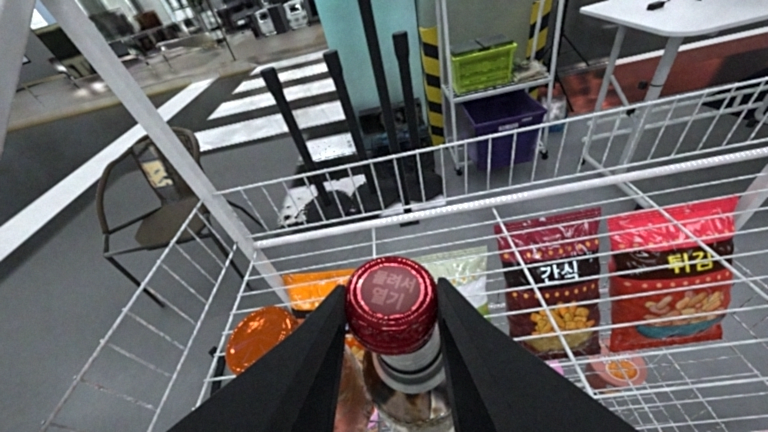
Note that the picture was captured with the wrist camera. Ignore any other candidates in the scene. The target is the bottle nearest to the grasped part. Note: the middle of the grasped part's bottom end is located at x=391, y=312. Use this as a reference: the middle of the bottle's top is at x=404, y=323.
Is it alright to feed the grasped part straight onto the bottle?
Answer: No. Swing the grasped part's upper end 9 degrees left, pivoting on its bottom. Shift the grasped part 3.5 mm right and 4.5 mm to the far side. Then push it straight on.
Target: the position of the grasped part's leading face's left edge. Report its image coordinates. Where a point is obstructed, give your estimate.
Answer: x=347, y=324
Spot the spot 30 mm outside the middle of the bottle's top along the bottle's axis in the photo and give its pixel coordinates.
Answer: x=392, y=289
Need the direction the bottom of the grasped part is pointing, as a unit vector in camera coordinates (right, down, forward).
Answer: [0.05, 0.78, 0.62]
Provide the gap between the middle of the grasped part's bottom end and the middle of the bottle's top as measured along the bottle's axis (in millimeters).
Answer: 21.5 mm
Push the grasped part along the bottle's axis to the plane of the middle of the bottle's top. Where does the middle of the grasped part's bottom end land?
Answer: x=400, y=334
